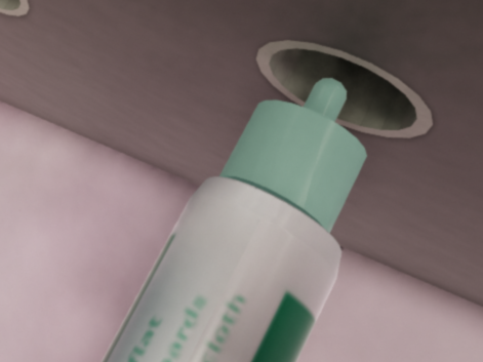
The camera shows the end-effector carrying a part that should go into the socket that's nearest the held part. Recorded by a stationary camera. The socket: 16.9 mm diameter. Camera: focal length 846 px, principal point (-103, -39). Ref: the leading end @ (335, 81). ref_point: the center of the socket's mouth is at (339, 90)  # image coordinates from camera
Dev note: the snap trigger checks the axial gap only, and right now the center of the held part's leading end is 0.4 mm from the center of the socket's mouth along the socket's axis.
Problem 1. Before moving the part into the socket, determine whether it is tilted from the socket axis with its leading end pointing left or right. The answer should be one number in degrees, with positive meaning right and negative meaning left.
1
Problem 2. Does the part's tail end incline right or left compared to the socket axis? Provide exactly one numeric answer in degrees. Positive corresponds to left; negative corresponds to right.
1
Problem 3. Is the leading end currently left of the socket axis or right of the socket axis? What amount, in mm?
1 mm left
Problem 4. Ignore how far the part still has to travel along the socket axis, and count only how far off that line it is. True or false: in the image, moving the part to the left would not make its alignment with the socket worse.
False
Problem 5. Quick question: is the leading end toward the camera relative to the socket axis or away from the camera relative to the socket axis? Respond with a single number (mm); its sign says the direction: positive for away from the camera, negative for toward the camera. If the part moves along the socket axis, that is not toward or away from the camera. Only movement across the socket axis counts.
-3
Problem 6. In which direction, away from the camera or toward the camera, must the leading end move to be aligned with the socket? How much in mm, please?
3 mm away
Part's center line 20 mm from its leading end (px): (262, 224)
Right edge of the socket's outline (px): (415, 122)
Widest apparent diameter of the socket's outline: 159 px
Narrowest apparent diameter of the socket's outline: 58 px
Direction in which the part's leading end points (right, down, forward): [0.57, -0.77, 0.29]
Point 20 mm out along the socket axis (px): (271, 233)
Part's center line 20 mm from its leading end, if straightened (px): (265, 226)
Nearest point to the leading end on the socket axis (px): (337, 93)
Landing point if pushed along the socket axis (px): (337, 77)
